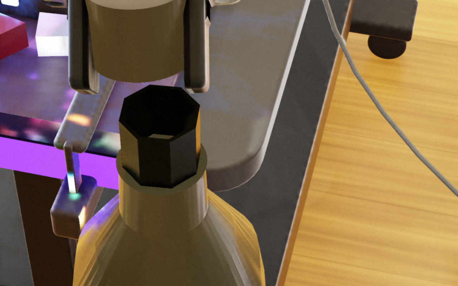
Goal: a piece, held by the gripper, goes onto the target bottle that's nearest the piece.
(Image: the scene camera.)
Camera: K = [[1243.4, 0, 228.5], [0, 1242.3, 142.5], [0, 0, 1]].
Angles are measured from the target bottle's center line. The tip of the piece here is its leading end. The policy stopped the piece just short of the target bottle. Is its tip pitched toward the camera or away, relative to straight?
Its tip is pitched toward the camera.
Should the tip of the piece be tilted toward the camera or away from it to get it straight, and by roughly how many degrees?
Away from the camera, 14°
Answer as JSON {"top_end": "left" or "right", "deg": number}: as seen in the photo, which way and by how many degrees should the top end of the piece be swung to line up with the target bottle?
{"top_end": "right", "deg": 2}
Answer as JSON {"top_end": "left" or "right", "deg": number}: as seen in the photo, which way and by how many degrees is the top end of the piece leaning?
{"top_end": "left", "deg": 2}
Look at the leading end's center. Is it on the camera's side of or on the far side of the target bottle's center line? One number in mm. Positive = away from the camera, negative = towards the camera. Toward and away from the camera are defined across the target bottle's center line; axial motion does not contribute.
9.3
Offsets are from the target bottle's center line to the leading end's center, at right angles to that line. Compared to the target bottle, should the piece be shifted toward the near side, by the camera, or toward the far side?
Toward the near side, 9.3 mm.
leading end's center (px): x=142, y=58
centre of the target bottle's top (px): x=159, y=113
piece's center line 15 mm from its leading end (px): x=138, y=15
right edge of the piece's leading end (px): x=193, y=54
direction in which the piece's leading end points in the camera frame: [0.04, 0.83, 0.55]
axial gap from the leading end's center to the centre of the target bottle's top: 15.7 mm
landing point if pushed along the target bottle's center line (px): x=144, y=93
